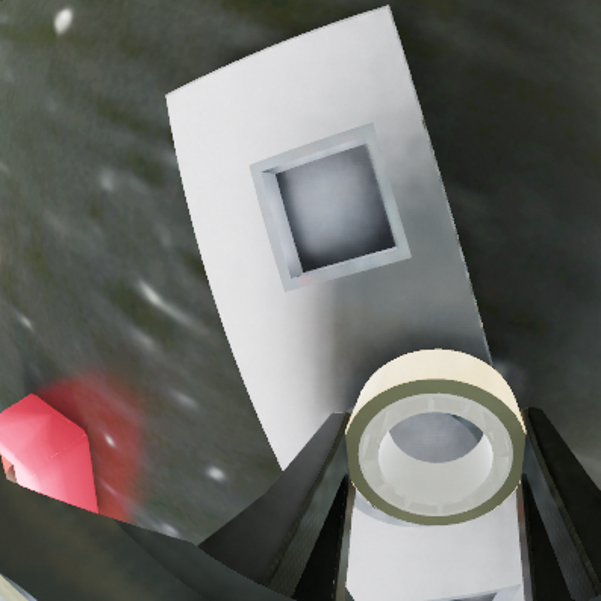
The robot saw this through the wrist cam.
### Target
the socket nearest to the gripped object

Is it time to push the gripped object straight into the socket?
No. Shift the gripped object 5.8 mm to the left and 21.6 mm further from the camera. Then slide it straight in.
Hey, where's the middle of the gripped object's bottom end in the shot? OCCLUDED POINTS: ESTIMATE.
(436,423)
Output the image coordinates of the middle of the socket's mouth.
(410,466)
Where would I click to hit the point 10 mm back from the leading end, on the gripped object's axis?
(436,443)
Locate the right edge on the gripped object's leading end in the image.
(516,428)
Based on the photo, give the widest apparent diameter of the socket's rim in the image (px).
144
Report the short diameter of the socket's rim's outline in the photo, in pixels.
112
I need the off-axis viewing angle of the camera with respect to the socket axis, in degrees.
35.3
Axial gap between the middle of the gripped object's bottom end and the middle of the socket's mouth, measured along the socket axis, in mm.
9.8 mm
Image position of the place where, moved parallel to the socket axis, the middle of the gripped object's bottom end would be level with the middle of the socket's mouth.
(437,406)
